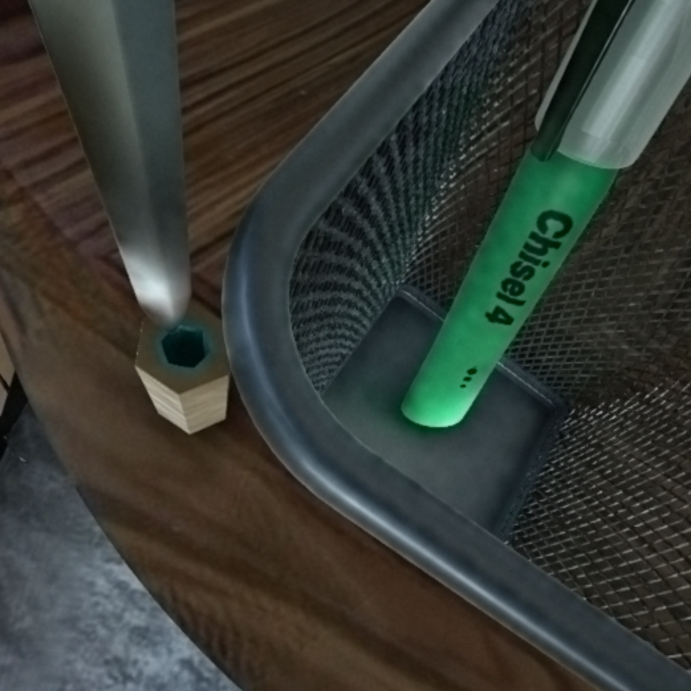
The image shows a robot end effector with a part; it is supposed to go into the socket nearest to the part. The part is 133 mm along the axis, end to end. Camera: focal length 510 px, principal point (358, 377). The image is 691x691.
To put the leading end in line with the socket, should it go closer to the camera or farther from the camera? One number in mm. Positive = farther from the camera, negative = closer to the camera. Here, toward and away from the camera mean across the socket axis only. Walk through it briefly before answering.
Leading end at (171, 329), socket at (185, 346)
Gap along the axis ≈ 2.2 mm
Pushed straight in, it lands at (171, 333)
Its miss has a component of 14.5 px farther from the camera
Scale that way ≈ 4.72 px/mm
Offset = 14.5 / 4.72 = 3.1 mm
Answer: -3.1

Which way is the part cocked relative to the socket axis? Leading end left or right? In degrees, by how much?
0°

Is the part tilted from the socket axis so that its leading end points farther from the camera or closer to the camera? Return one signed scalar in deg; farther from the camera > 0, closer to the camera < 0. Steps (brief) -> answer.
If it were straight, the part would be seen about 22° from end-on
It's seen about 16° from end-on
Its tail end leans 22 - 16 = 6° closer to the camera, so its leading end points farther from the camera
Answer: 6
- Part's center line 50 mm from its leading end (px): (142, 197)
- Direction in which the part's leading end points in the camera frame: [-0.29, 0.19, 0.94]
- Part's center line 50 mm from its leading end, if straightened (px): (130, 156)
